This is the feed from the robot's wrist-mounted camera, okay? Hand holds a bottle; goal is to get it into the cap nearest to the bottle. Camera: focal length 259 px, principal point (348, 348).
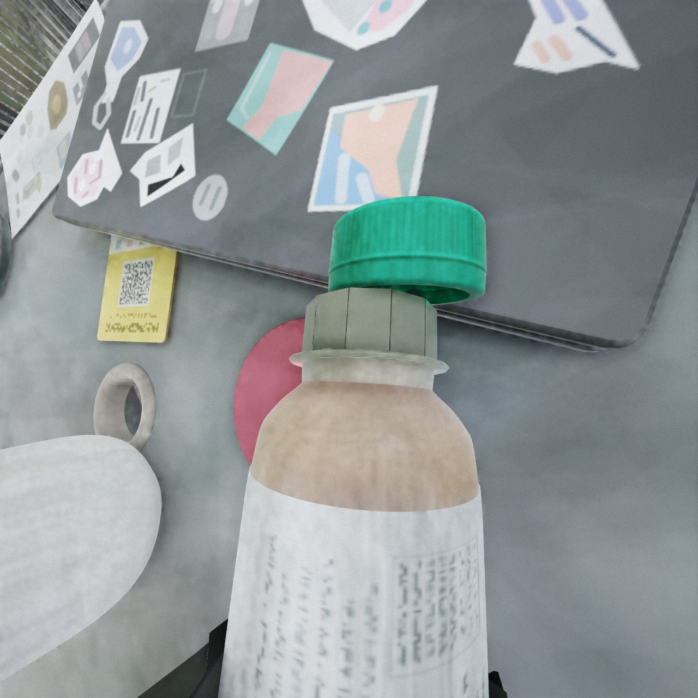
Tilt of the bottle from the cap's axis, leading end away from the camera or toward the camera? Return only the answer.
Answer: Away
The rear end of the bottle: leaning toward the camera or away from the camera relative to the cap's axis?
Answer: Toward
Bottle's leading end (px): (370, 314)
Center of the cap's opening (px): (401, 297)
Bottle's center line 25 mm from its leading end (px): (365, 406)
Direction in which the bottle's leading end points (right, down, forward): [0.06, -0.98, 0.20]
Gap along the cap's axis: 0.5 cm
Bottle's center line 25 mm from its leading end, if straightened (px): (366, 403)
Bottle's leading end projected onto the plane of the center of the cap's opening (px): (370, 296)
